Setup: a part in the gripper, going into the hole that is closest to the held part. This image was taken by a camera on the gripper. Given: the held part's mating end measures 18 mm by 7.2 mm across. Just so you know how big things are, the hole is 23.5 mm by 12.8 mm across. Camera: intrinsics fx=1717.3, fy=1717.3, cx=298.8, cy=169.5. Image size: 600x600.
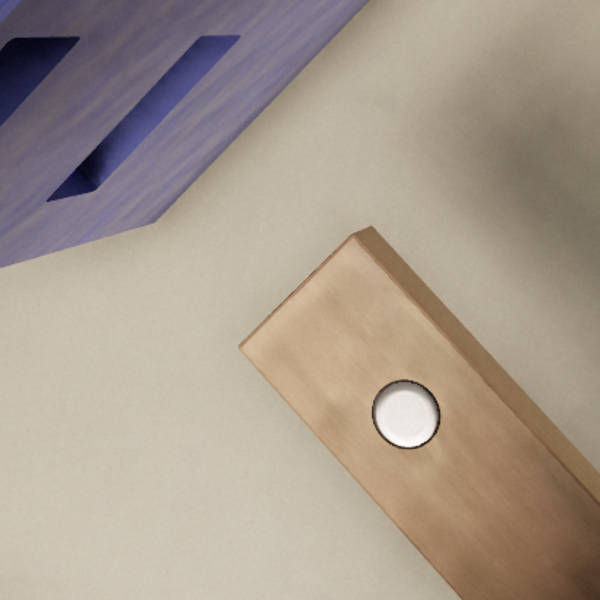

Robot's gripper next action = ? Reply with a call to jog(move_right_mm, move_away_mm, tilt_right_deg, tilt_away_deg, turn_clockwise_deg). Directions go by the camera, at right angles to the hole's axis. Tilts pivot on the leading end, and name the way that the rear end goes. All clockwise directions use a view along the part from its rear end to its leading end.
jog(-0.2, -8.5, 0, 0, 1)
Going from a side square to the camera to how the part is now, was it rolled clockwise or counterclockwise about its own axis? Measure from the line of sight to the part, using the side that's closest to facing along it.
Counterclockwise
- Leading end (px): [303, 285]
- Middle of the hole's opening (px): [145, 117]
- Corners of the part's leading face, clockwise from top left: [235, 347], [353, 232], [371, 223], [258, 335]
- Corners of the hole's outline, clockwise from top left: [200, 35], [242, 35], [95, 191], [44, 202]
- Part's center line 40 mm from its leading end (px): [570, 576]
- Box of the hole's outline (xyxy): [44, 35, 242, 202]
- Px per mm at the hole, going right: 9.9
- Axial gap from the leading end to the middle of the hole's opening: 22.7 mm
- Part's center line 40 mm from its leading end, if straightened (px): [572, 574]
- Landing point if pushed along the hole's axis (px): [159, 129]
